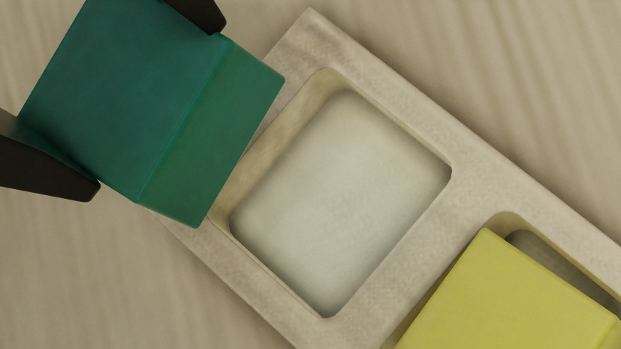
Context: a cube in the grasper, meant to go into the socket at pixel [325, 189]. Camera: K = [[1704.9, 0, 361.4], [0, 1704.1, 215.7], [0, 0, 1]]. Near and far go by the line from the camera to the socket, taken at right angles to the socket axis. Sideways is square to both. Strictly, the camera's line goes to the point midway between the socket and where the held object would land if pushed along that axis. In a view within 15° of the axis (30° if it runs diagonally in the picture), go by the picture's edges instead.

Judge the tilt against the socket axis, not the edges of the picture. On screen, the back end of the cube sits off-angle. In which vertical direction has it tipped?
Down

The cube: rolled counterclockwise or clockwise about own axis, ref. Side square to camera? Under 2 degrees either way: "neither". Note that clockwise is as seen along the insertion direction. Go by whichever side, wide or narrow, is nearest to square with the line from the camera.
neither

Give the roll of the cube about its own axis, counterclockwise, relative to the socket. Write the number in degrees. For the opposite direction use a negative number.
8

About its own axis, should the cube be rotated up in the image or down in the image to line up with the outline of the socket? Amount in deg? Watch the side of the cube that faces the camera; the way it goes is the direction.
8 degrees down

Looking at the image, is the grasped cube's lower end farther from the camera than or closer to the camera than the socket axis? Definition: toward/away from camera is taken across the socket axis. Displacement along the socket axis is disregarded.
farther

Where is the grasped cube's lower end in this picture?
[181, 118]

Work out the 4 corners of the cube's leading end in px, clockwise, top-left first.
[165, 8], [289, 79], [198, 232], [78, 155]

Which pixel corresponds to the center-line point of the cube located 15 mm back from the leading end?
[144, 97]

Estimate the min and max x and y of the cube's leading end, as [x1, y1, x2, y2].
[78, 8, 289, 232]

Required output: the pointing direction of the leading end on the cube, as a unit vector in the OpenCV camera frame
[0.36, 0.20, 0.91]

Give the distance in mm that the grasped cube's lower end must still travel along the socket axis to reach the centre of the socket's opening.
21.1 mm

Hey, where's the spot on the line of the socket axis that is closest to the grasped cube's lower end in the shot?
[284, 153]

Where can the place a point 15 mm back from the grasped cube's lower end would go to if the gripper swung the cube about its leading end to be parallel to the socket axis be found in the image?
[146, 89]

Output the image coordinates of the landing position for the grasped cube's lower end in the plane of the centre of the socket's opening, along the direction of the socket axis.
[227, 154]
